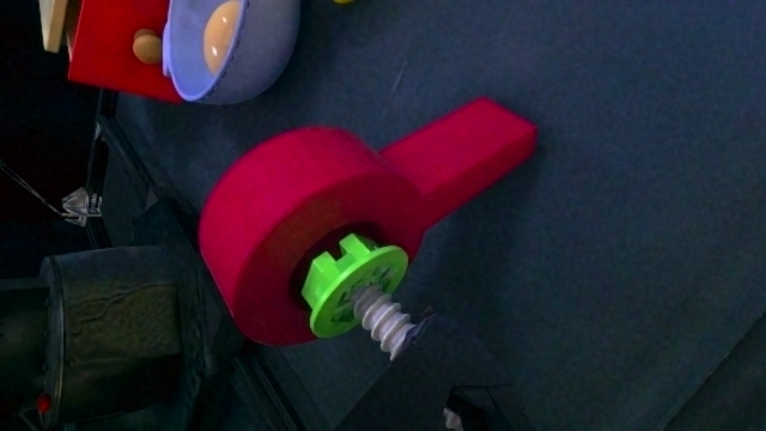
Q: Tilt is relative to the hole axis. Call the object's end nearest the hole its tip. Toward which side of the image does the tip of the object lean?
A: Left
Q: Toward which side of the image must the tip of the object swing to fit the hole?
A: Right
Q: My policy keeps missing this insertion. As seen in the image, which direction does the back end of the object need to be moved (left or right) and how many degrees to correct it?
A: Left, 3 degrees
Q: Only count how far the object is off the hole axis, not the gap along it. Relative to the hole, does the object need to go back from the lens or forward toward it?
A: Back from the lens, 7.6 mm.
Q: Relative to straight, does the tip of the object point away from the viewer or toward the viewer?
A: toward
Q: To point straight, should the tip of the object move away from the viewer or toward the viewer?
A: away
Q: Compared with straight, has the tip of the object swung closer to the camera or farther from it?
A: closer
